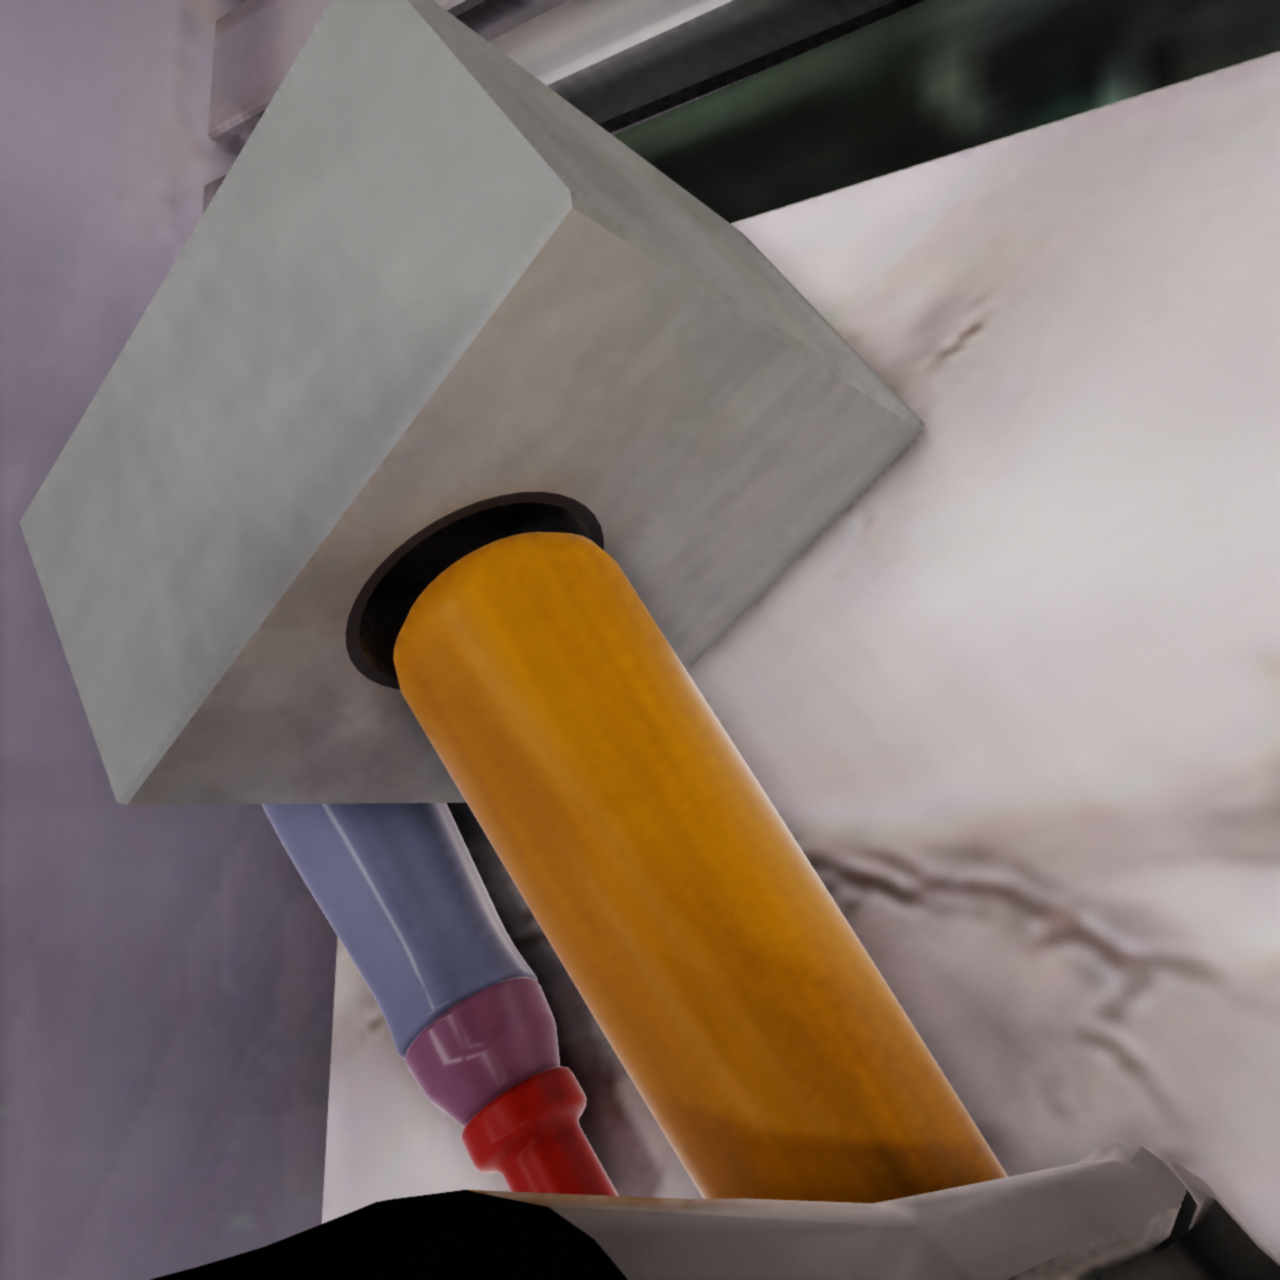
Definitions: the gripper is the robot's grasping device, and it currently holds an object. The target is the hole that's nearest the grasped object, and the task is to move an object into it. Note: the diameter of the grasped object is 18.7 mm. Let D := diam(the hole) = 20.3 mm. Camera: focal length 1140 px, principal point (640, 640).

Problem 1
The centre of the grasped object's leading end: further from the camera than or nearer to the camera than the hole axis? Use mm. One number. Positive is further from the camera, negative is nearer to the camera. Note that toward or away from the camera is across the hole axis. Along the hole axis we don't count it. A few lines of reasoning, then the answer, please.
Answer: Leading end at (490, 595), hole at (480, 597)
Gap along the axis ≈ 2.6 mm
Pushed straight in, it lands at (476, 571)
Its miss has a component of 24.9 px nearer to the camera
Scale that way ≈ 7.29 px/mm
Offset = 24.9 / 7.29 = 3.4 mm
Answer: -3.4
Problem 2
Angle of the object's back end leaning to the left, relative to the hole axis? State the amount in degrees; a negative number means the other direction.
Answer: 0
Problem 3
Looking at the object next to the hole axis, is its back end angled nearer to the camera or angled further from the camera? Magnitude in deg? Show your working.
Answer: If it were straight, the object would be seen about 56° from end-on
It's seen about 60° from end-on
Its back end leans 60 - 56 = 4° further from the camera, so its leading end points nearer to the camera
Answer: 4° further
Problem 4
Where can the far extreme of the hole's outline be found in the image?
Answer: (514, 653)
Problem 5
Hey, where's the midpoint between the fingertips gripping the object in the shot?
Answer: (888, 1206)
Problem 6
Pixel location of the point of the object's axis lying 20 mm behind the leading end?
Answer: (622, 809)
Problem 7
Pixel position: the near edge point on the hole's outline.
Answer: (439, 529)
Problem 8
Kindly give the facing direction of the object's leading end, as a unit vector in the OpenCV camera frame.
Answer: [-0.51, -0.75, 0.41]
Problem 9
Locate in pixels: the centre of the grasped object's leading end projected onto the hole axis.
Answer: (494, 621)
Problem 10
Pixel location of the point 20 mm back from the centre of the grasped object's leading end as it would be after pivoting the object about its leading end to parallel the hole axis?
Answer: (617, 804)
